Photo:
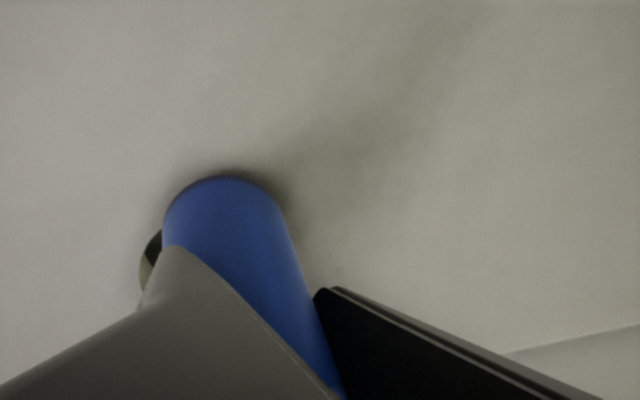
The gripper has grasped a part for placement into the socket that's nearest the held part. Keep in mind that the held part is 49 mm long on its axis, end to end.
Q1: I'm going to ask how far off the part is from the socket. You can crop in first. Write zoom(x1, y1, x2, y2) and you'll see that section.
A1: zoom(10, 30, 360, 380)
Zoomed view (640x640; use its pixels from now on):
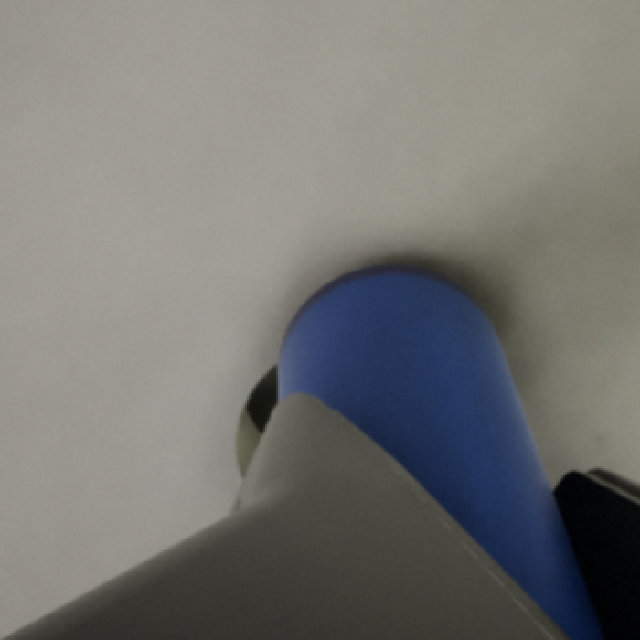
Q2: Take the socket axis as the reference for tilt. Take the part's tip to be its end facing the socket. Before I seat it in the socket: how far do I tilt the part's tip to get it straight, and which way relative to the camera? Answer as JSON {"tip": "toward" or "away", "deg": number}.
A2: {"tip": "away", "deg": 5}
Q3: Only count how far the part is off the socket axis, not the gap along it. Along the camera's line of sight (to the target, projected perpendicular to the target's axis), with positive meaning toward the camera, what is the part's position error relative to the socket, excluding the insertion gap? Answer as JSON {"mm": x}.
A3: {"mm": 6.4}
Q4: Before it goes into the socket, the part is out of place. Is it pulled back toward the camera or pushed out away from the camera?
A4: Pulled back
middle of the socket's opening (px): [351, 443]
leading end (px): [390, 364]
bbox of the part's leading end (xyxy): [277, 261, 499, 460]
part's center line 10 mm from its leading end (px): [401, 429]
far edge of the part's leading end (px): [407, 459]
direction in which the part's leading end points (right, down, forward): [-0.19, -0.40, 0.90]
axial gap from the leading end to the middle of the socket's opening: 0.20 cm
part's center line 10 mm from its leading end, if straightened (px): [403, 418]
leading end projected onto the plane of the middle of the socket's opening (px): [388, 355]
